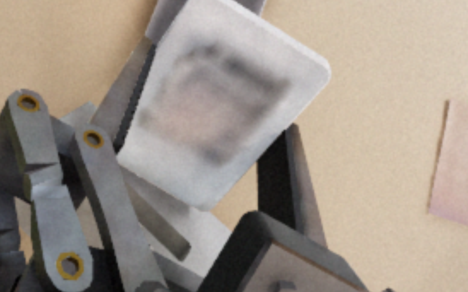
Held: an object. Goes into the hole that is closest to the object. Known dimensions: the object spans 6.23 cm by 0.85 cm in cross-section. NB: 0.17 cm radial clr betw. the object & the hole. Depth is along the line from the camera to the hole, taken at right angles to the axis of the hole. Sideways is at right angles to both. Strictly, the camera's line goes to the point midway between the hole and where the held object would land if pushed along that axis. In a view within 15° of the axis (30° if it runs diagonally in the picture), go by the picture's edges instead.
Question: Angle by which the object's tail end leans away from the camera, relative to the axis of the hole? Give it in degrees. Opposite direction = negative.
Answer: +1

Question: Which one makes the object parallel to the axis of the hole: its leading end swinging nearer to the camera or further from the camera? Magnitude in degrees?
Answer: 1° further

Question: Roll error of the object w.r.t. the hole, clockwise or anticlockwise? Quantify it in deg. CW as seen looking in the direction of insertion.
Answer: 19° anticlockwise

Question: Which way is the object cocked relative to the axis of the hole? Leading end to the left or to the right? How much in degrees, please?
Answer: 1° left

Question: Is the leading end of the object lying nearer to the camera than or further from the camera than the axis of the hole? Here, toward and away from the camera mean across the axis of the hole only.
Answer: further

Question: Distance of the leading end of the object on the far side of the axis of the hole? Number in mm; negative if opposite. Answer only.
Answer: +9.7

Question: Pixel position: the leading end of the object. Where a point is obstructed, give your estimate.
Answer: x=150, y=176

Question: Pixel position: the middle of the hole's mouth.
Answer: x=132, y=201

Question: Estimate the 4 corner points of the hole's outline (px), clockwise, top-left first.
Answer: x=73, y=157, x=88, y=146, x=193, y=246, x=181, y=263

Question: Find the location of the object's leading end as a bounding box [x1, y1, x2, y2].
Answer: [94, 142, 203, 211]

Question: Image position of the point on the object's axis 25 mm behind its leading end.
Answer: x=178, y=141

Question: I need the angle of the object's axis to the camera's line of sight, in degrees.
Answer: 49

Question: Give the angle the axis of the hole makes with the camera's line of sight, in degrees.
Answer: 45

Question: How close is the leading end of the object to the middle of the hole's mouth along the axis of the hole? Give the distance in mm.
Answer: 9.2 mm

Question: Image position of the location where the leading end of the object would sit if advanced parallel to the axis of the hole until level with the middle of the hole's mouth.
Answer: x=141, y=188

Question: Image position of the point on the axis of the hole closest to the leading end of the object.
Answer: x=141, y=188

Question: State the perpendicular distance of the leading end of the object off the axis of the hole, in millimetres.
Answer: 9.7
